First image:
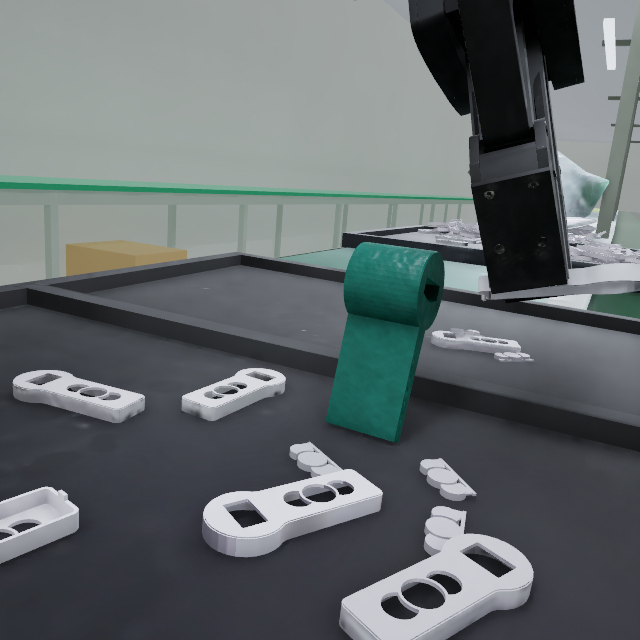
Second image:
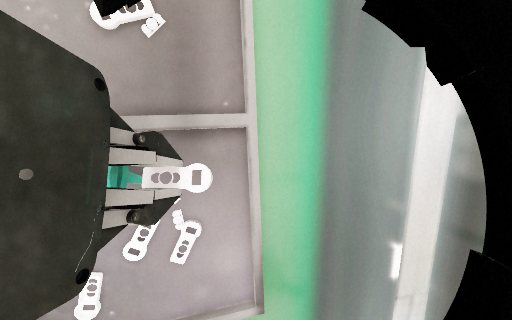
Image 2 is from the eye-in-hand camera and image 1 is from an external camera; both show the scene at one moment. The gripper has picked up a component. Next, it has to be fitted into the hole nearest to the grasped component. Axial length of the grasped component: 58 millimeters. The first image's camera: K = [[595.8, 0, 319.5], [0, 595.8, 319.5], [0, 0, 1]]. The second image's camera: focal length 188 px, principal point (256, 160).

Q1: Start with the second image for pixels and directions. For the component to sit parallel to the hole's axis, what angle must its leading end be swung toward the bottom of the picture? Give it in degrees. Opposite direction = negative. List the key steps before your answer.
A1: Leading end at (144, 178)
50 mm back along its center line: (202, 178)
If it were straight, that would be at (204, 178)
The difference has a component of 0.3 px toward the top of the picture
At about 1.13 px/mm, that's 0.3 / 1.13 = 0.3 mm
Its rear end leans asin(0.3 / 50) = 0° that way
Answer: 0

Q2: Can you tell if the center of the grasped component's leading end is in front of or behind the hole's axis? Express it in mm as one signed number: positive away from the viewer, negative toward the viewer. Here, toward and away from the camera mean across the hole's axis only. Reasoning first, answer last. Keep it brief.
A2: The second image: leading end at (144, 178), hole at (120, 175)
The first image: leading end at (482, 290), hole at (431, 291)
Let g be the gap along the axis, d the offset away from the second image's camera, and s the offset downward in the second image
s ≈ 2.2 mm
In the second image it looks 17.5 mm out along the axis: 0.92 g + 0.4 d = 17.5
In the first image it looks -3.7 mm across the axis (down is positive): 1.0 d - 0.06 s = -3.7
Solving: g = 20.6 mm, d = -3.6 mm
Answer: -3.6

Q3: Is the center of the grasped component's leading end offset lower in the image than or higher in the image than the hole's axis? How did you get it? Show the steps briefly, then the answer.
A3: Leading end at (144, 178), hole at (120, 175)
Gap along the axis ≈ 20.7 mm
Pushed straight in, it lands at (117, 178)
Its miss has a component of 2.6 px toward the bottom of the picture
Scale that way ≈ 1.19 px/mm
Offset = 2.6 / 1.19 = 2.2 mm
Answer: lower

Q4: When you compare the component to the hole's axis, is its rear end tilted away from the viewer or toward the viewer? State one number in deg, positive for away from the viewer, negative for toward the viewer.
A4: -13
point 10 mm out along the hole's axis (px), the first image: (455, 295)
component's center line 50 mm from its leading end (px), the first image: (625, 281)
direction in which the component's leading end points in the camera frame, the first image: [-0.89, 0.05, 0.45]
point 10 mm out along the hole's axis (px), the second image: (133, 175)
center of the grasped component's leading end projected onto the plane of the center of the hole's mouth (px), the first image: (431, 282)
